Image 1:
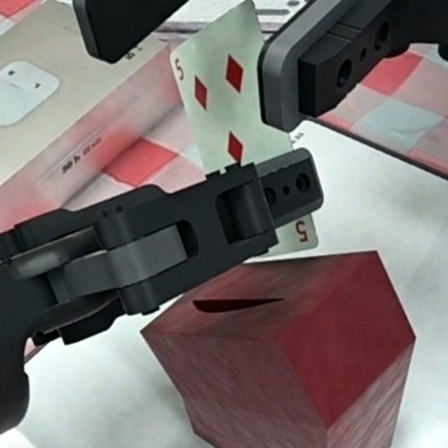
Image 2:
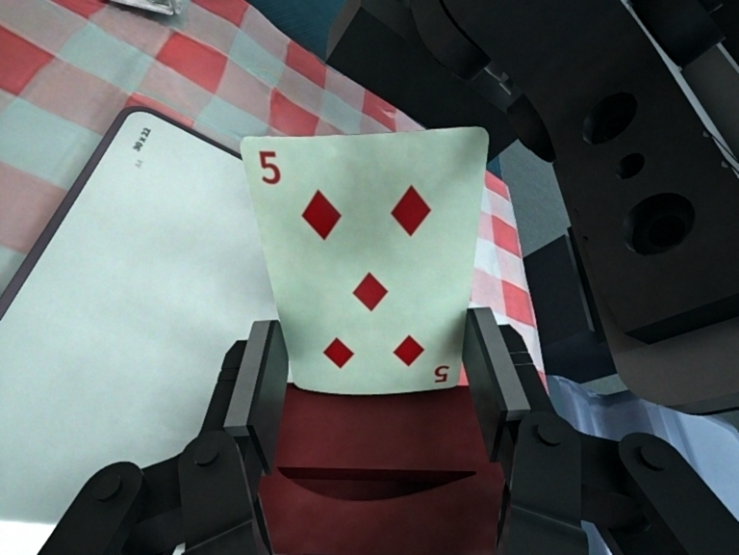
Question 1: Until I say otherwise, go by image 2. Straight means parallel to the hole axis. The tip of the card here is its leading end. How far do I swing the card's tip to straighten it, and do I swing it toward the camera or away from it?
15°, away from the camera

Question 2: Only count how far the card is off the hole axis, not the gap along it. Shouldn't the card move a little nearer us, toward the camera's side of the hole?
Yes

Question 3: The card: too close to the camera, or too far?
Too far

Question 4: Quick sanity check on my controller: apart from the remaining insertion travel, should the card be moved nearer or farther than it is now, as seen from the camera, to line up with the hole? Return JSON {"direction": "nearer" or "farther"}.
{"direction": "nearer"}

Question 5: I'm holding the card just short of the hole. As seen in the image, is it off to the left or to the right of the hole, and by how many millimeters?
To the right, 0.9 mm
